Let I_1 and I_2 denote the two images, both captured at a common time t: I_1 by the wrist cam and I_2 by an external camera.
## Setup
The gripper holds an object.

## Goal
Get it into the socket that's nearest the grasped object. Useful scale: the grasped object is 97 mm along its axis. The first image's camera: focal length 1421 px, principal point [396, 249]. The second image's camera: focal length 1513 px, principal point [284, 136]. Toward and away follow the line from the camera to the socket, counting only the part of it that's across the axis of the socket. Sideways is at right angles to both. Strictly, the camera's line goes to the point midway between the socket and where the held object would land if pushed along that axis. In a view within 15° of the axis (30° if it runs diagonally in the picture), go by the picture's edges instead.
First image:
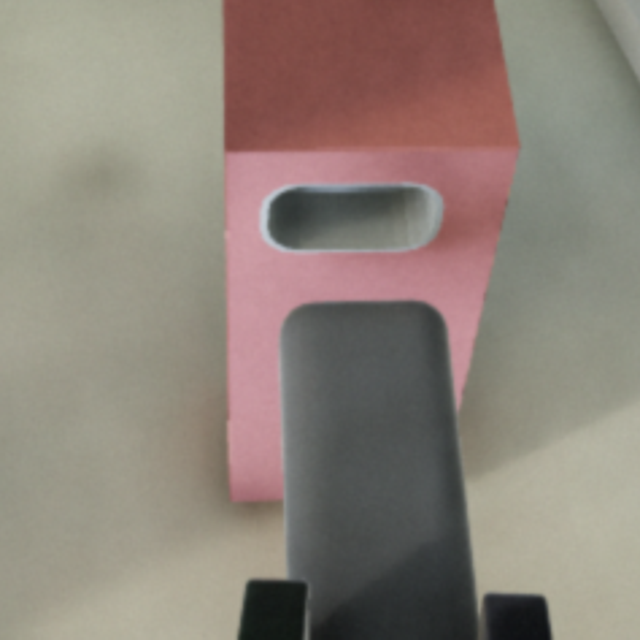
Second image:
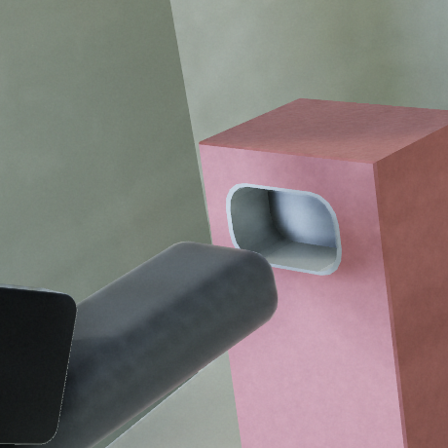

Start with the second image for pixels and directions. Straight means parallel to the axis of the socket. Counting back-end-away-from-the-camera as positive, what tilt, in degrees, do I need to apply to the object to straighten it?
-2 degrees

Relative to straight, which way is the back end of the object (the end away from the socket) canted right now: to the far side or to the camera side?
Far side

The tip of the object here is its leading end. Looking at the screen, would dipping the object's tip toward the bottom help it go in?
Yes

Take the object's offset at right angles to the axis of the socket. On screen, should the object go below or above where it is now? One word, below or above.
above
